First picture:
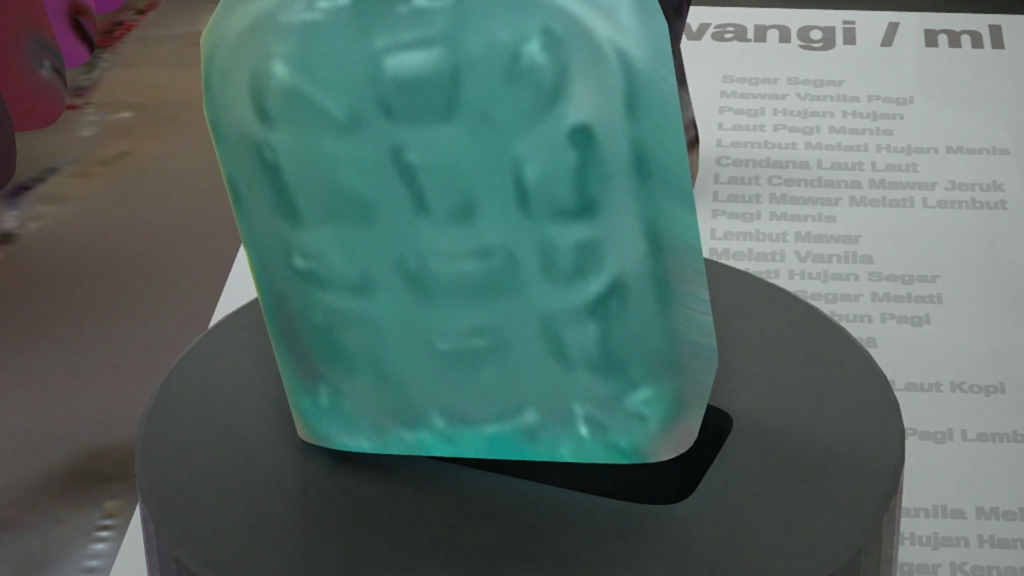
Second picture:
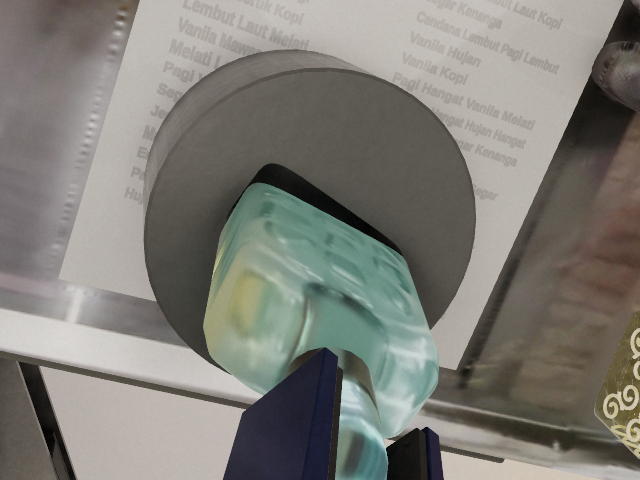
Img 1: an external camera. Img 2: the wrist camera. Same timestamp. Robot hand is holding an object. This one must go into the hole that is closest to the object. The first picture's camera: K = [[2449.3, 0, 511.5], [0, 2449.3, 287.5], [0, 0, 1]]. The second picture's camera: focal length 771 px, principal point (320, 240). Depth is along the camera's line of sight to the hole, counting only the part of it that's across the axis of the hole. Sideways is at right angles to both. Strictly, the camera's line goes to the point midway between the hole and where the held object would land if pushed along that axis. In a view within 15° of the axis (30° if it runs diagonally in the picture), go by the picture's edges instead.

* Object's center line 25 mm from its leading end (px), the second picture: (317, 285)
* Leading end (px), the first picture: (508, 401)
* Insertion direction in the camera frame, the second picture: [-0.21, -0.33, 0.92]
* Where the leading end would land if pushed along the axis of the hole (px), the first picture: (509, 427)
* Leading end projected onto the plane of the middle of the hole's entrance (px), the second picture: (311, 246)
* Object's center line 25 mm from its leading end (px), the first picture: (478, 265)
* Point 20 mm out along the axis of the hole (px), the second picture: (331, 261)
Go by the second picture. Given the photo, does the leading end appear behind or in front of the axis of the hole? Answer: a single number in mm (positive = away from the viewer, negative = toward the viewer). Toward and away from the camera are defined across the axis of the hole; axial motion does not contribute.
0.8
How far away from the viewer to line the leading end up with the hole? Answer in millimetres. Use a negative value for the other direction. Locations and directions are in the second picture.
-0.8
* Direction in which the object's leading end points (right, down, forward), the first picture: [0.17, 0.79, 0.59]
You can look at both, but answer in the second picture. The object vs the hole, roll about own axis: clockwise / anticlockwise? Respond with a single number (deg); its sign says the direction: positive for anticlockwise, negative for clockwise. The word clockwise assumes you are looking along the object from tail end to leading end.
8
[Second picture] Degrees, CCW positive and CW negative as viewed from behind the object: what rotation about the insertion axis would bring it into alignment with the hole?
-8°
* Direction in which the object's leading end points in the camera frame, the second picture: [-0.04, -0.40, 0.92]
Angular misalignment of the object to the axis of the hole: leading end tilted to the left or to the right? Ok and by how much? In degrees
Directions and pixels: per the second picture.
10° right
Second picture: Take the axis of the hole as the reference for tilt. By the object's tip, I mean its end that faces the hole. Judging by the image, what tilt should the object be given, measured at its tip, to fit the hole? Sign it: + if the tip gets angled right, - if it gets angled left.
-10°
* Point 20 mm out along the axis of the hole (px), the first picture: (516, 301)
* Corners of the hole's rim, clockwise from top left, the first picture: (376, 331), (745, 409), (680, 515), (291, 426)
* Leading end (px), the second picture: (314, 250)
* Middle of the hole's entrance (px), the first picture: (519, 418)
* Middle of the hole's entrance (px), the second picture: (317, 240)
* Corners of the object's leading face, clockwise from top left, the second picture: (254, 173), (412, 258), (369, 321), (214, 243)
